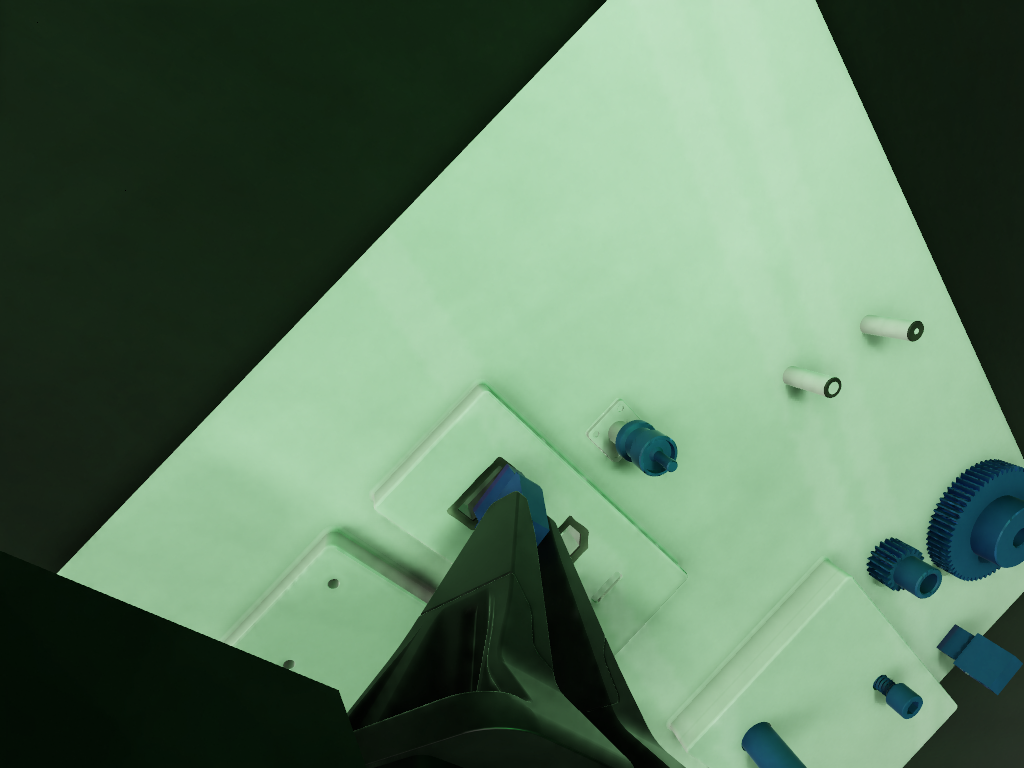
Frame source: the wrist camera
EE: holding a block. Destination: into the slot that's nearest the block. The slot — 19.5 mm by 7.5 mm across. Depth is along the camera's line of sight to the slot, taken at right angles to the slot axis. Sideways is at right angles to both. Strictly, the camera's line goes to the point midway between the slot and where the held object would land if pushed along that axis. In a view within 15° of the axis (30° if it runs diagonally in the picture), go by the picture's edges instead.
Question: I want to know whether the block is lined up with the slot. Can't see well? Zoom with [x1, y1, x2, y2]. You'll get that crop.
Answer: [420, 420, 550, 550]
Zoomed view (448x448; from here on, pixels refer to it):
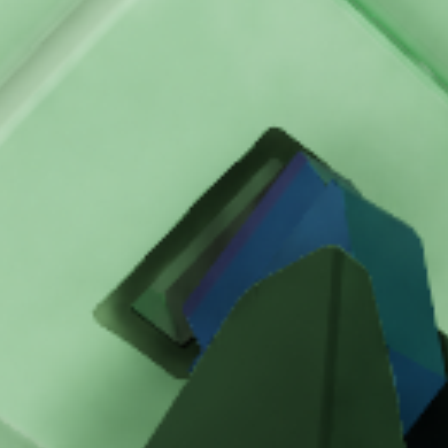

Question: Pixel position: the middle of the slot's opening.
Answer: (228, 254)

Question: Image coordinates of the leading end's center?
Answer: (266, 243)

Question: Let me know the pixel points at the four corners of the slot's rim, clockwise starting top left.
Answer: (273, 154), (327, 200), (184, 351), (127, 308)

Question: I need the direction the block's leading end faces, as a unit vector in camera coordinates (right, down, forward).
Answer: [-0.33, -0.30, 0.90]

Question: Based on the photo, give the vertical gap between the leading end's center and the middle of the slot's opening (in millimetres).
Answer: 2

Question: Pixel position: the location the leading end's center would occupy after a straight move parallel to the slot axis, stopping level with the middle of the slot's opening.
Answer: (261, 234)

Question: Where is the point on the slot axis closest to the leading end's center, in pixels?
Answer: (233, 263)

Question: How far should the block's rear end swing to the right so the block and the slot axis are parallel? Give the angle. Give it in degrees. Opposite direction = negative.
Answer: -1

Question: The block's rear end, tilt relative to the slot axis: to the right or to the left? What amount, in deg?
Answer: 1 degree right

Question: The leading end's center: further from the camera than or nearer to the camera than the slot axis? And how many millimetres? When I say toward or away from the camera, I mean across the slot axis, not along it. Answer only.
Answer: 0 mm

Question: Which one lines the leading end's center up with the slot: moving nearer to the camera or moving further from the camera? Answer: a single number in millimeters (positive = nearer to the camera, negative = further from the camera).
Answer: 0

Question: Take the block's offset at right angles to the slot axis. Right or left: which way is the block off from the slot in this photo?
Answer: It's off to the right.

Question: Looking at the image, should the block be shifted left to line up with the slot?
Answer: Yes

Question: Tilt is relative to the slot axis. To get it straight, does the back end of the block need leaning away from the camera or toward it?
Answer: Toward the camera

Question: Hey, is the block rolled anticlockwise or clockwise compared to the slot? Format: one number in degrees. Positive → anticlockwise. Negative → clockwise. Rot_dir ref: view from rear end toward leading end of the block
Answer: 8

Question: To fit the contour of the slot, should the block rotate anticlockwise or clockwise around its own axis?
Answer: clockwise

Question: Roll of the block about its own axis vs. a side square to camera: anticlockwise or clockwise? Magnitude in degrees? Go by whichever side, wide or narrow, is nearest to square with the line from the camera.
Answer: 25 degrees anticlockwise
